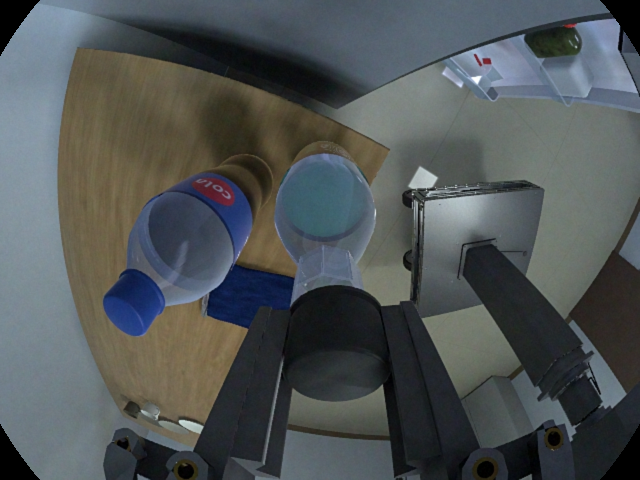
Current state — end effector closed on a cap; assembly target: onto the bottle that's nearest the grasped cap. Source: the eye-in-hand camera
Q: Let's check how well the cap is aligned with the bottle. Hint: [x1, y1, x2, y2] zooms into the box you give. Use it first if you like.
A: [240, 210, 430, 400]
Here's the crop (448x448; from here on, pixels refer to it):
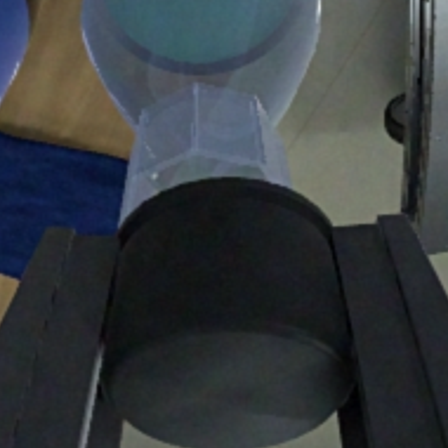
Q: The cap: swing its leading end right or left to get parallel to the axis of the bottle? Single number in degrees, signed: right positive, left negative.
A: -1
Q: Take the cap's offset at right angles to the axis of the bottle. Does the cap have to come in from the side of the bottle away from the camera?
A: Yes
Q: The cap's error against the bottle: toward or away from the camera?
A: Away
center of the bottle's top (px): (206, 220)
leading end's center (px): (225, 267)
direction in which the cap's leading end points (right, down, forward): [0.02, -0.45, 0.89]
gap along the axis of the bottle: 10.0 mm
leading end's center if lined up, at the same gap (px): (207, 261)
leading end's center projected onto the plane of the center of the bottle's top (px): (223, 227)
